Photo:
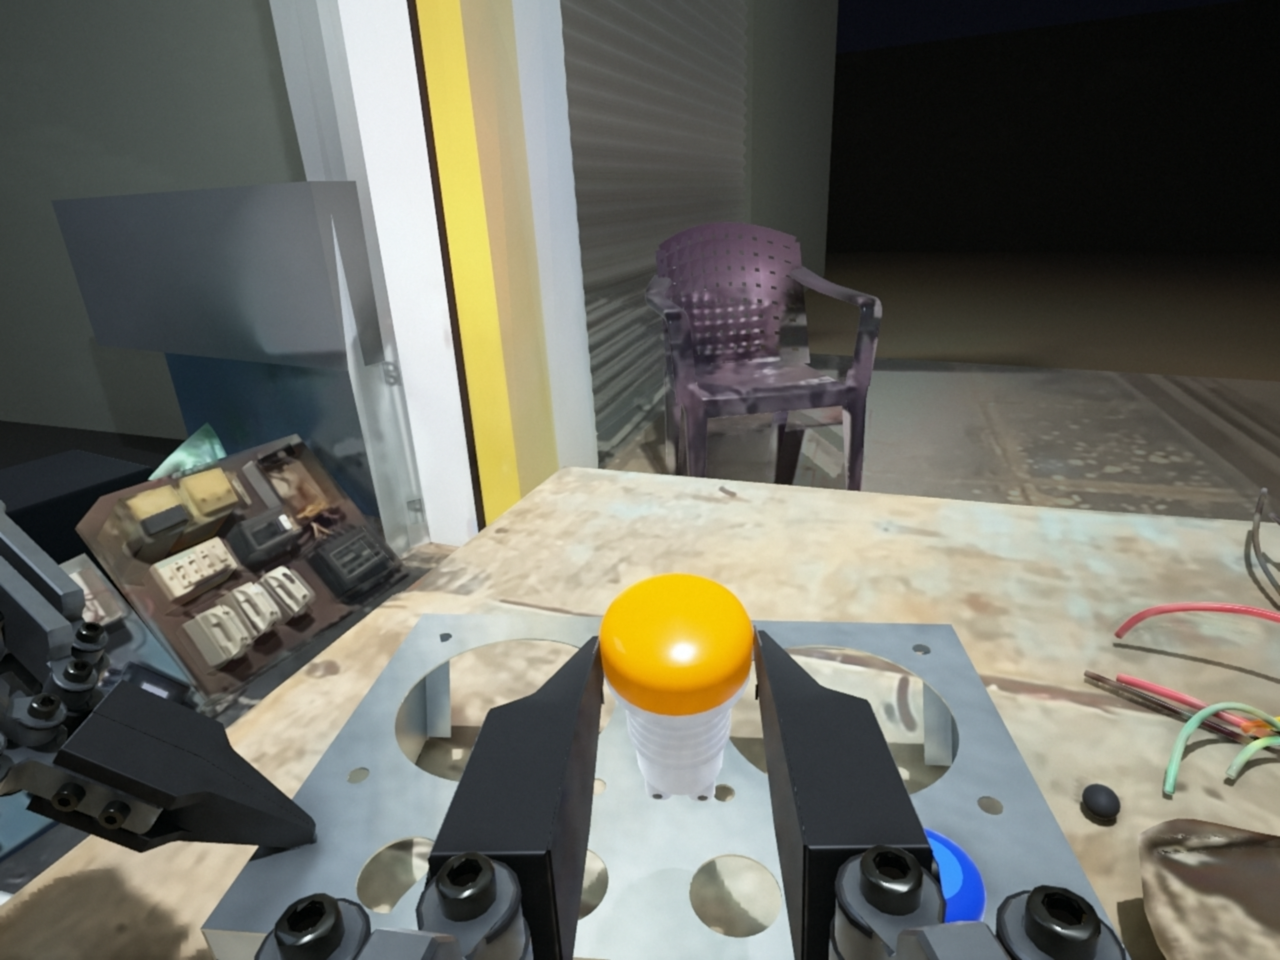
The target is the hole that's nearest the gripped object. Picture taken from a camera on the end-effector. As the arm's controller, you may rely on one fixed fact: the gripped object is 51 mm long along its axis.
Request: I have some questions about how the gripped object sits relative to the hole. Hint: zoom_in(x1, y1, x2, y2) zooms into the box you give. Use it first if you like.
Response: zoom_in(430, 450, 940, 960)
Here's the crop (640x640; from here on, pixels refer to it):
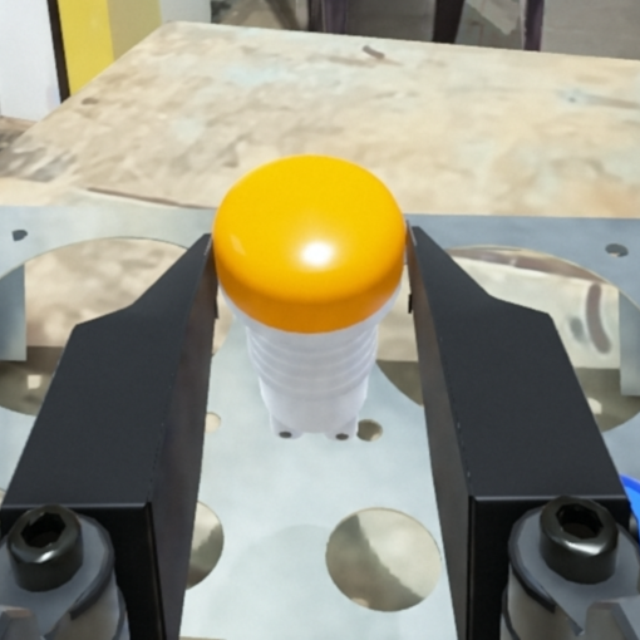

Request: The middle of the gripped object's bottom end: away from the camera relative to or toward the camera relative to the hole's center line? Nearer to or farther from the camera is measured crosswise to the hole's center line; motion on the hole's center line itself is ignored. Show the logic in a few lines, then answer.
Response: Bottom at (314, 413), hole at (382, 556)
Gap along the axis ≈ 36.2 mm
Pushed straight in, it lands at (319, 564)
Its miss has a component of 10.4 px toward the camera
Scale that way ≈ 4.88 px/mm
Offset = 10.4 / 4.88 = 2.1 mm
Answer: Toward

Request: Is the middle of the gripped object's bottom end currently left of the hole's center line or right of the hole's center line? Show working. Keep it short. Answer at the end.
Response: Bottom at (314, 413), hole at (382, 556)
Gap along the axis ≈ 36.2 mm
Pushed straight in, it lands at (319, 564)
Its miss has a component of 64.0 px left
Scale that way ≈ 5.4 px/mm
Offset = 64.0 / 5.4 = 11.9 mm
Answer: Left

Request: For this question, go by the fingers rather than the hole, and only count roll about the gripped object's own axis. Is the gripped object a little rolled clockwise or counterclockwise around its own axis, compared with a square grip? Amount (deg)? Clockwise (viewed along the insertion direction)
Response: 3° clockwise

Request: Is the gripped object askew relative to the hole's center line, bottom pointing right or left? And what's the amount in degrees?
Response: 0°

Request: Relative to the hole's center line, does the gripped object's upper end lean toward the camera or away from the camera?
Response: Toward

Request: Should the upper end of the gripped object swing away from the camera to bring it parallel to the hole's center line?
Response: Yes

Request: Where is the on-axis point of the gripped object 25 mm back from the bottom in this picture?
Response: (311, 321)

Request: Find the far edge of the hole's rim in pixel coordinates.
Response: (380, 507)

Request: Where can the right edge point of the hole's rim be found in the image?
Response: (441, 559)

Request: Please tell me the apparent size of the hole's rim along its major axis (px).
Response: 118

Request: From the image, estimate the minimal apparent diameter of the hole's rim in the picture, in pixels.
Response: 103

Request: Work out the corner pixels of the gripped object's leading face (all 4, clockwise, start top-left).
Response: (276, 381), (354, 384), (355, 446), (272, 443)

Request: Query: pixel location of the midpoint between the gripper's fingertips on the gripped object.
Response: (308, 235)

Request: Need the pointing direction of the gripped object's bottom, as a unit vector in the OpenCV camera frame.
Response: [0.05, 0.81, 0.58]

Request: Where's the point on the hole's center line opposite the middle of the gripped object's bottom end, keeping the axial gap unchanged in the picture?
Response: (384, 405)

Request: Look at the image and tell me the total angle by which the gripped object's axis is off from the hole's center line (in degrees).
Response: 14
